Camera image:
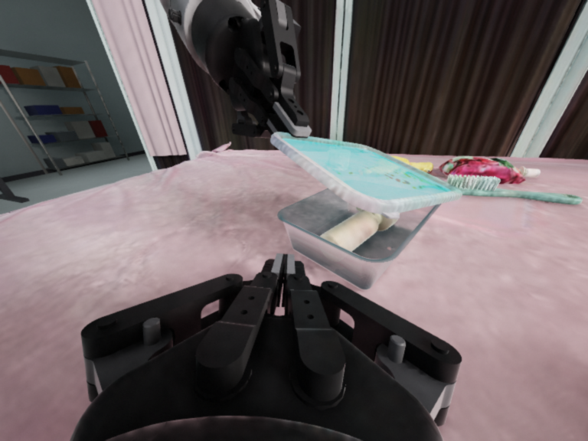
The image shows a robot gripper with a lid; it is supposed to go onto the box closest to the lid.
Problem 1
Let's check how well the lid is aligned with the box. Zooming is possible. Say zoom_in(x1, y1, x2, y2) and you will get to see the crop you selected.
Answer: zoom_in(190, 50, 500, 360)
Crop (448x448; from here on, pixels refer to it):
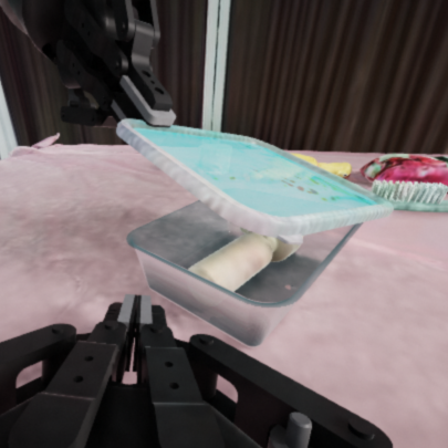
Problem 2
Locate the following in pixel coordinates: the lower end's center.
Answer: (257, 172)
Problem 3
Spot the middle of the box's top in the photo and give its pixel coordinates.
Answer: (248, 224)
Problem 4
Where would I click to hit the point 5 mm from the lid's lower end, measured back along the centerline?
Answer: (261, 164)
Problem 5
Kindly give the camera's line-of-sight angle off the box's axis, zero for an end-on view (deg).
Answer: 65.8°
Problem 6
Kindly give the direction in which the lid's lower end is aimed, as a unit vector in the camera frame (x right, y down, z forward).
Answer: [-0.27, 0.79, 0.55]
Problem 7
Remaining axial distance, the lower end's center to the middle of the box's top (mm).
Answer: 39.5 mm
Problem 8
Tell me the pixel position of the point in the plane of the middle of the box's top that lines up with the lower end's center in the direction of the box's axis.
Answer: (249, 231)
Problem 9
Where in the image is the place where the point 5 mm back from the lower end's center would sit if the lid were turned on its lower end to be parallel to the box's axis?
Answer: (258, 164)
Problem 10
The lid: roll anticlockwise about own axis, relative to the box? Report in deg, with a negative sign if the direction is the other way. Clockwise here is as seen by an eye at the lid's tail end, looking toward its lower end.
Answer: -7.9
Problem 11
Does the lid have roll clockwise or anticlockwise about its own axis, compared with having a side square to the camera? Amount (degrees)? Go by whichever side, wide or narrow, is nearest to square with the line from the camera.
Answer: clockwise, 28.8°
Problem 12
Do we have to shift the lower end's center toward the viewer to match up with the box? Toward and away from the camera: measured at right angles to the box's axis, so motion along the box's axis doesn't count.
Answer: no
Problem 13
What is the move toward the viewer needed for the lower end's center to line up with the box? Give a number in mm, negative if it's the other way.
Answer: -10.8
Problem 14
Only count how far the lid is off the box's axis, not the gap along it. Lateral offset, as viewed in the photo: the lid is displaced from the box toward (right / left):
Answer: Right
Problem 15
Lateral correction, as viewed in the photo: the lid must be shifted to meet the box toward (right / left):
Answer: Left
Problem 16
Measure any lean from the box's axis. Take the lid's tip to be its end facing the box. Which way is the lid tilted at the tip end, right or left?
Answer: Left
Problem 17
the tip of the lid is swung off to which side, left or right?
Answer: left
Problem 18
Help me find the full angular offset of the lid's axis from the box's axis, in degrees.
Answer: 18.9°
